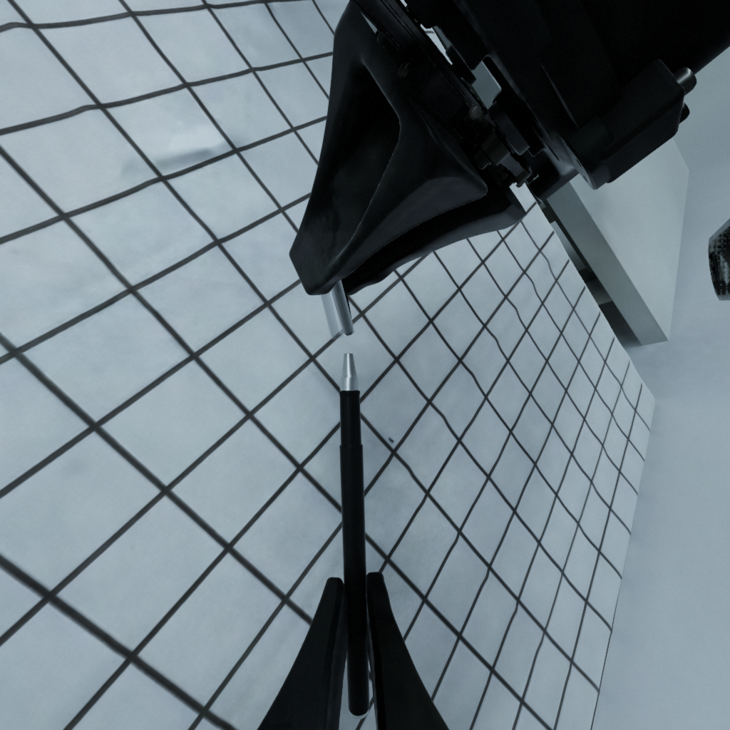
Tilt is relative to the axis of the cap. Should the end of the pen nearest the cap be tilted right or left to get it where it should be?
left
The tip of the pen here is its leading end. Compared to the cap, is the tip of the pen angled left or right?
Right.
